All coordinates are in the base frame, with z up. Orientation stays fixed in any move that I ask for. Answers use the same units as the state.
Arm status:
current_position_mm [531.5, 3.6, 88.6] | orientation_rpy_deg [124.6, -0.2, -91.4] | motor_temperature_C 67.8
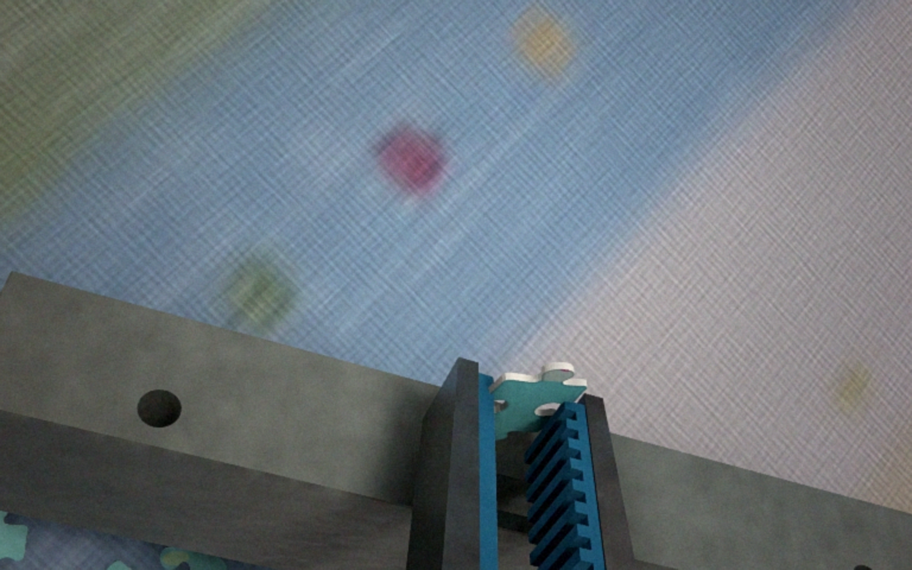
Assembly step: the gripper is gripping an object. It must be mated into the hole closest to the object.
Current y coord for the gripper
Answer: 3.6
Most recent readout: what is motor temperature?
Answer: 67.8 C
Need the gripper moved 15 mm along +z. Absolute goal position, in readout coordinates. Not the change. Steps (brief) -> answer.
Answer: Now at [531.5, 3.6, 88.6]
Move by [0.0, 0.0, 15.0]
x: 531.5 + 0.0 = 531.5
y: 3.6 + 0.0 = 3.6
z: 88.6 + 15.0 = 103.6
So: [531.5, 3.6, 103.6]
